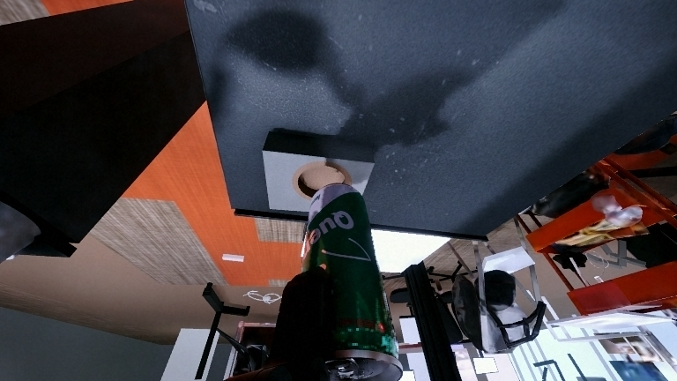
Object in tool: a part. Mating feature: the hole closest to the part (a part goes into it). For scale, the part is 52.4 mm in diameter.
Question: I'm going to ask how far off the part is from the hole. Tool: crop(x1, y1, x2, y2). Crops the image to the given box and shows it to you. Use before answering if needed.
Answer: crop(130, 11, 500, 381)
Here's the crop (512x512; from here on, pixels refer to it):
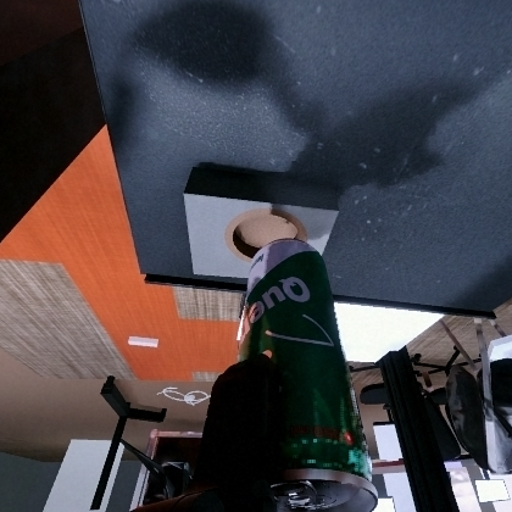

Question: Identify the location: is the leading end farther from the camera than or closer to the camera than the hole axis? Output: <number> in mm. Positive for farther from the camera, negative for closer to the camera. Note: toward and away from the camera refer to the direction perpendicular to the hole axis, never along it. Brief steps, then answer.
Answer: Leading end at (287, 265), hole at (266, 239)
Gap along the axis ≈ 39.8 mm
Pushed straight in, it lands at (285, 226)
Its miss has a component of 13.1 px closer to the camera
Scale that way ≈ 0.86 px/mm
Offset = 13.1 / 0.86 = 15.2 mm
So: -15.2

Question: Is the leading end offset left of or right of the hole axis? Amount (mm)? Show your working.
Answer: Leading end at (287, 265), hole at (266, 239)
Gap along the axis ≈ 39.8 mm
Pushed straight in, it lands at (285, 226)
Its miss has a component of 19.6 px right
Scale that way ≈ 1.21 px/mm
Offset = 19.6 / 1.21 = 16.2 mm
So: Right, 16.2 mm

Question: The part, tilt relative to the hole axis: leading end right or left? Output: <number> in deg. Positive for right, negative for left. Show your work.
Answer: Leading end at (287, 265)
50 mm back along its center line: (289, 318)
If it were straight, that would be at (290, 330)
The difference has a component of 0.8 px left
At about 1.72 px/mm, that's 0.8 / 1.72 = 0.5 mm
Its back end leans asin(0.5 / 50) = 1° that way, so its leading end points right
So: +1

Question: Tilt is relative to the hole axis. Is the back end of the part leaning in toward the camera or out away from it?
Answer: toward

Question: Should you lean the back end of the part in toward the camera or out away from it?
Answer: away
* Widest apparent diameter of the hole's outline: 67 px
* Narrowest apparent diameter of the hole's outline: 46 px
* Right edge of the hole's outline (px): (299, 239)
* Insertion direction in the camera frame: [-0.03, -0.74, 0.67]
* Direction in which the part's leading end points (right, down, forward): [-0.03, -0.55, 0.83]
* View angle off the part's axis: 37°
